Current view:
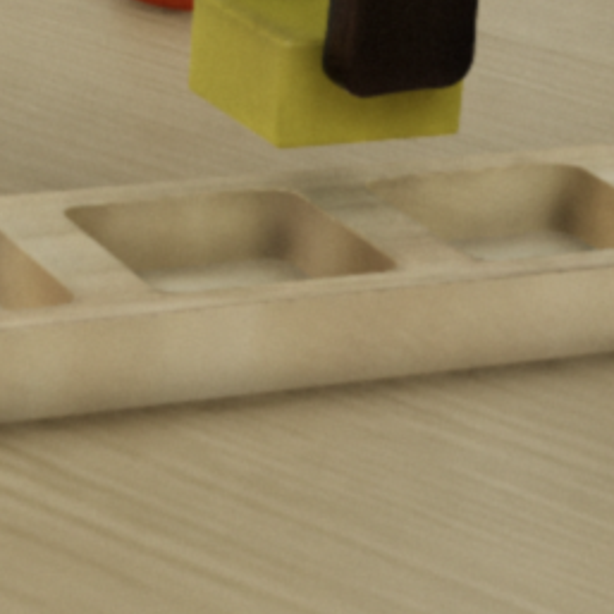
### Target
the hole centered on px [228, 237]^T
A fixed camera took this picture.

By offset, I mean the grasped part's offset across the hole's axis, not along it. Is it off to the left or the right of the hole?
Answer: right
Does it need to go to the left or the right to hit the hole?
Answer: left
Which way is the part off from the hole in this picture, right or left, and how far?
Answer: Right, 12.7 mm
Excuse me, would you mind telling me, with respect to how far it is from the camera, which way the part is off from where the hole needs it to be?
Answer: Too far from the camera
